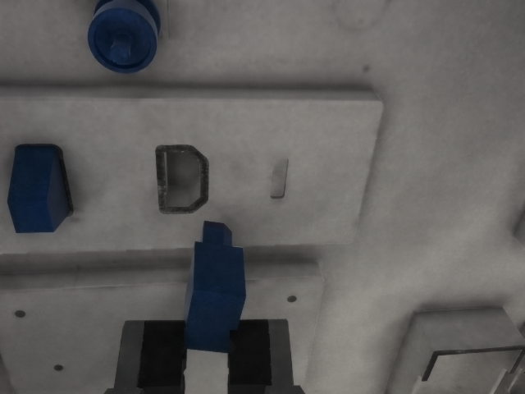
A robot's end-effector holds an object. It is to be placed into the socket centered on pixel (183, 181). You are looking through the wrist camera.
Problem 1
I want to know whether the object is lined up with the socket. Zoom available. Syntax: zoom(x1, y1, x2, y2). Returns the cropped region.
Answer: zoom(80, 50, 330, 300)
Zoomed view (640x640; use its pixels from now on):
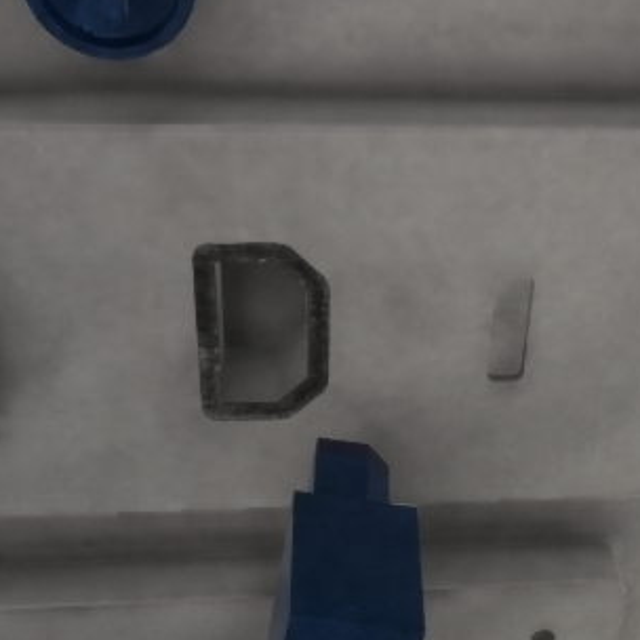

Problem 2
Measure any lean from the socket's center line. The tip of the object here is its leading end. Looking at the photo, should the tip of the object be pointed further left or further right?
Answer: It should be pointed further left.

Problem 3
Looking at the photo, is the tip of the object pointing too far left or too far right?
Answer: It's pointing too far right.

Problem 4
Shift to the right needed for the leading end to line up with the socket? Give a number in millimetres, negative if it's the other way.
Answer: -7.8

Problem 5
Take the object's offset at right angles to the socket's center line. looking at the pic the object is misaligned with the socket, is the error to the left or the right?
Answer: to the right

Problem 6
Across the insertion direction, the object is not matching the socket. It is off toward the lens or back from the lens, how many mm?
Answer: Back from the lens, 13.6 mm.
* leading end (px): (342, 504)
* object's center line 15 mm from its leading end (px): (337, 604)
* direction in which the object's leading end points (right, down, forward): [-0.04, -0.59, 0.81]
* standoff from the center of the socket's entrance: 13.2 mm
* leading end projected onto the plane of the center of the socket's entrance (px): (336, 429)
